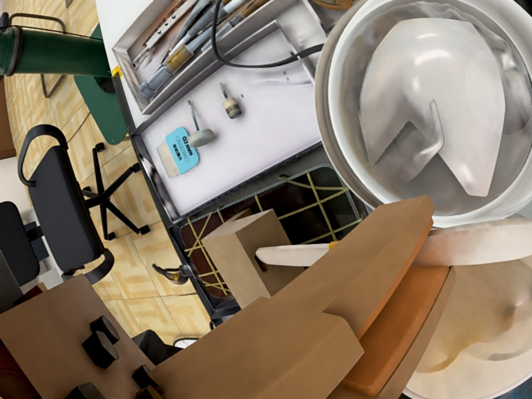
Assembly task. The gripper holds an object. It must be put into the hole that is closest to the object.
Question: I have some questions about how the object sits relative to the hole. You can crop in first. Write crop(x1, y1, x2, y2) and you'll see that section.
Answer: crop(220, 210, 320, 310)
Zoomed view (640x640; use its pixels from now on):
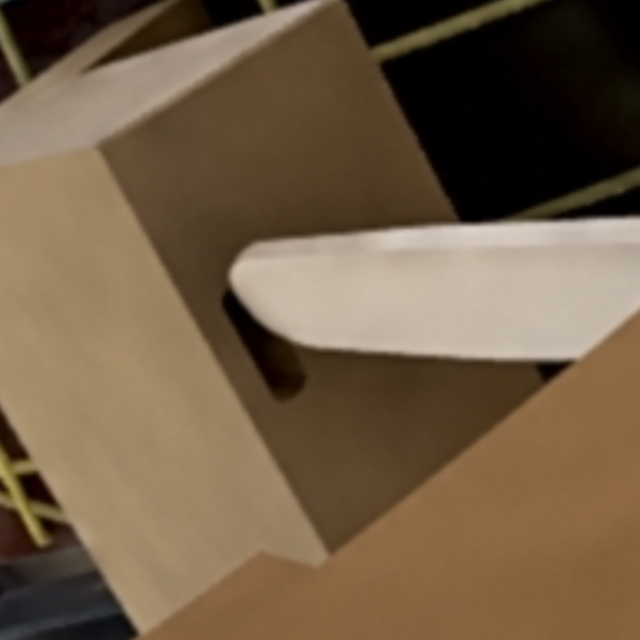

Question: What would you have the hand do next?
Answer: Swing the object's rear end 3 deg farther from the camera, pivoting on its leading end. Twist it 9 deg clockwise, as seen from its rear end. Shift the object 4 mm down in the image and 5 mm farther from the camera. Then guide it straight in.

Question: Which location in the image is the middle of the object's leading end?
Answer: x=252, y=293

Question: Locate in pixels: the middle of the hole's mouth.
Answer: x=265, y=340

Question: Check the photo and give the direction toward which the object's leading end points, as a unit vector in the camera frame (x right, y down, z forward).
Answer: [-0.47, 0.19, 0.86]

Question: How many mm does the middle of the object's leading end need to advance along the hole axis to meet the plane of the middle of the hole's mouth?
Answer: 7 mm

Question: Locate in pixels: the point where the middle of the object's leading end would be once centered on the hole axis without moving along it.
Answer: x=313, y=340

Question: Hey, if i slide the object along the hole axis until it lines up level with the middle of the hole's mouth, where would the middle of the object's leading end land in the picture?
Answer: x=206, y=295
